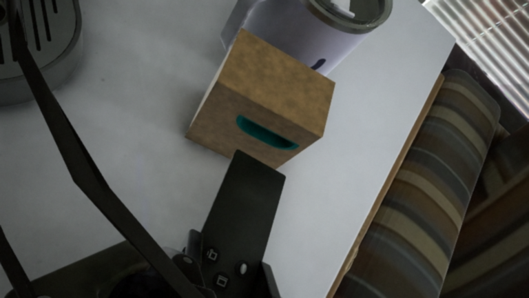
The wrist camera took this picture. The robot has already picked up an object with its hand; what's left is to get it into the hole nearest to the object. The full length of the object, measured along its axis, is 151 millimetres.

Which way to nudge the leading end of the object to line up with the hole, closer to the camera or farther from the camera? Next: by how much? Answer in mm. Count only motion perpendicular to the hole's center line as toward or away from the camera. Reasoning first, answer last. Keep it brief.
Leading end at x=257, y=166, hole at x=265, y=135
Gap along the axis ≈ 18.0 mm
Pushed straight in, it lands at x=265, y=144
Its miss has a component of 8.4 px farther from the camera
Scale that way ≈ 0.76 px/mm
Offset = 8.4 / 0.76 = 11.1 mm
=> 11.1 mm closer

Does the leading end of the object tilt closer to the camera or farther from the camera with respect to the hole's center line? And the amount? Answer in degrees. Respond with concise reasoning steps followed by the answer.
If it were straight, the object would be seen about 64° from end-on
It's seen about 54° from end-on
Its tail end leans 64 - 54 = 10° closer to the camera, so its leading end points farther from the camera
=> 10° farther

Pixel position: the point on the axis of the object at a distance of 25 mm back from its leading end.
x=246, y=197

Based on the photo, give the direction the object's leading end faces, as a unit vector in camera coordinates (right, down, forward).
[0.27, -0.73, 0.63]

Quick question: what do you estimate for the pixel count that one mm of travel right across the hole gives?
1.5

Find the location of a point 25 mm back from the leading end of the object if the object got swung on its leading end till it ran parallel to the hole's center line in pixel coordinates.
x=246, y=200

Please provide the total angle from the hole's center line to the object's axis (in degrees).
10
